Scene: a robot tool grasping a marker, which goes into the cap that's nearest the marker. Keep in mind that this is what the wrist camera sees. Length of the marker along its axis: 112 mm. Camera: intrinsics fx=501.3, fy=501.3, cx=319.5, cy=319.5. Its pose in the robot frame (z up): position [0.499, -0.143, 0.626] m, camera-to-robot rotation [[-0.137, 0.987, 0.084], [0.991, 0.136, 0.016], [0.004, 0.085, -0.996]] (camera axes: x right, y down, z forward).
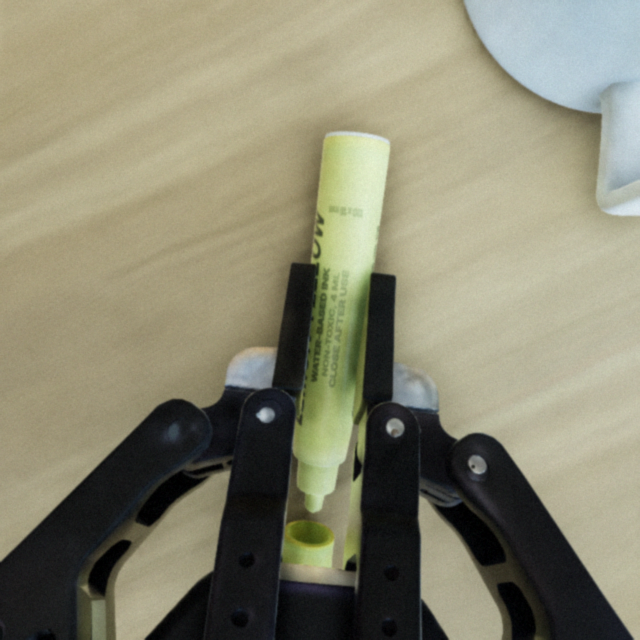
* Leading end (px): (312, 512)
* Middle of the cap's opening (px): (309, 532)
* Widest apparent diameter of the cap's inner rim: 42 px
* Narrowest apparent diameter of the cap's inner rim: 21 px
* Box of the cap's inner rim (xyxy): [288, 522, 329, 544]
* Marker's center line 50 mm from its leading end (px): (331, 356)
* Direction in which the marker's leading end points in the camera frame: [-0.11, 0.98, 0.16]
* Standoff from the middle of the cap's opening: 5.4 mm
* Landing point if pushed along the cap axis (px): (310, 529)
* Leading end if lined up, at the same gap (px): (311, 516)
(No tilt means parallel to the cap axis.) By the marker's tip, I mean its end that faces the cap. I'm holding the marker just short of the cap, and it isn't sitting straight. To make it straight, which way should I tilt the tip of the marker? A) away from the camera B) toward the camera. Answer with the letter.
B
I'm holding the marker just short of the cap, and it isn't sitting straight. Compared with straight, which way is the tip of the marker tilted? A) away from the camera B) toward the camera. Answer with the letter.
A
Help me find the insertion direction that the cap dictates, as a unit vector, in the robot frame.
[1.00, 0.00, 0.00]
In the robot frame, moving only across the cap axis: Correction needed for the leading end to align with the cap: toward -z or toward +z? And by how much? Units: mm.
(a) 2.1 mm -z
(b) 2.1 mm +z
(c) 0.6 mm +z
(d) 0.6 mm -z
b
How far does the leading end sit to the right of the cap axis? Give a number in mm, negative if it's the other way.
0.1
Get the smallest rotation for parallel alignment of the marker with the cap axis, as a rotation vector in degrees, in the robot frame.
[0, -4, -1]
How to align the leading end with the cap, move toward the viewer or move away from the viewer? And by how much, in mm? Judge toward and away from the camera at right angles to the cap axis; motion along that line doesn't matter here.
Toward, 2.1 mm
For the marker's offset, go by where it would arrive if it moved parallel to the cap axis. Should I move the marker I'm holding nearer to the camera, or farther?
I should move it nearer.
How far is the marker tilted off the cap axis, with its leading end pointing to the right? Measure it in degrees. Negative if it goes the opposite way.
1
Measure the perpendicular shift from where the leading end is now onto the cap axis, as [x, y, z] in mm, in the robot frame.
[0.0, -0.2, 2.1]
